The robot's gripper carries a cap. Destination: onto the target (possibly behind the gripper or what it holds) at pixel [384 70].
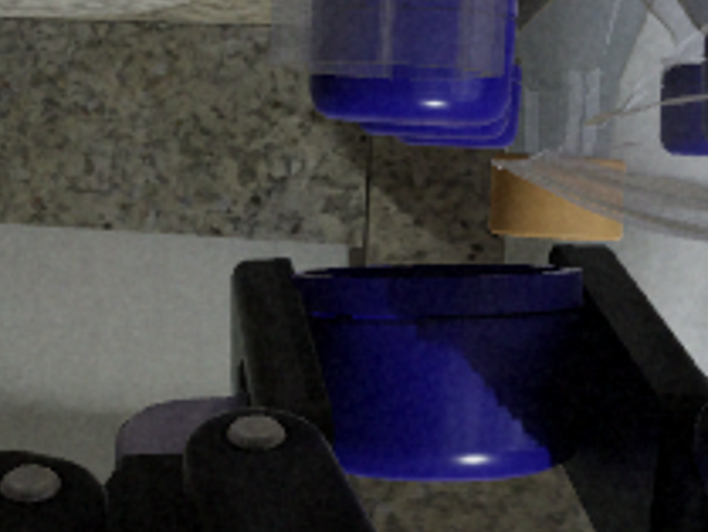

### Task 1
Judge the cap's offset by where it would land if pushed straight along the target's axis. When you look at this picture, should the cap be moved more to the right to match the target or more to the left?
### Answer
left
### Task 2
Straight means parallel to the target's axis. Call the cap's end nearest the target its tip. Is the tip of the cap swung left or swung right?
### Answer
It's swung left.
